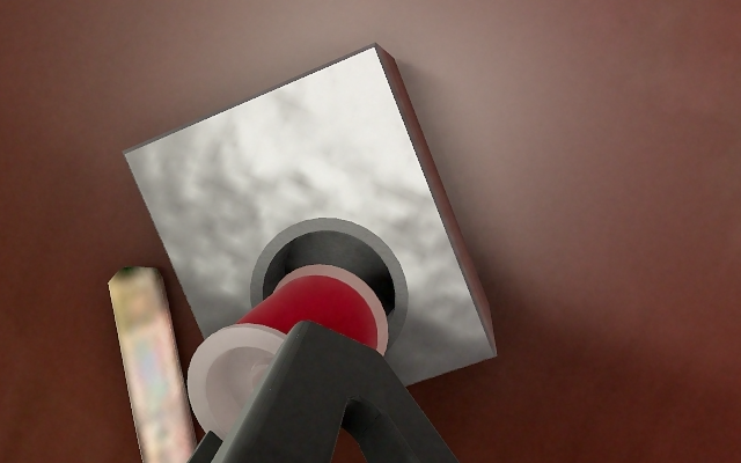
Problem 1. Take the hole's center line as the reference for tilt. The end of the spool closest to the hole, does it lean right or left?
It leans right.
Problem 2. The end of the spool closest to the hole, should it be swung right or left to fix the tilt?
It should be swung left.
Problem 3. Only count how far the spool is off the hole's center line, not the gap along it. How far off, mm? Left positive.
-1.0 mm
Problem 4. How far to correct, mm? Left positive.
1.0 mm
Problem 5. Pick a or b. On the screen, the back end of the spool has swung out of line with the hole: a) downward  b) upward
a
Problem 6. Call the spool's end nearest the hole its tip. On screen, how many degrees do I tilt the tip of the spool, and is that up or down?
6.9°, down
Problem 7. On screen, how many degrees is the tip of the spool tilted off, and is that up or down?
6.9°, up
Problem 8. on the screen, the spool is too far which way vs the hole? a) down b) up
a
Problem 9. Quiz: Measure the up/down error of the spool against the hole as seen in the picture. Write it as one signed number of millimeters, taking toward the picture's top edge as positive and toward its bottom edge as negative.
-3.5 mm
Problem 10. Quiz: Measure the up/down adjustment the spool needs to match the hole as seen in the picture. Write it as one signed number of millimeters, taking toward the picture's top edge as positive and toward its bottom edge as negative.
+3.5 mm
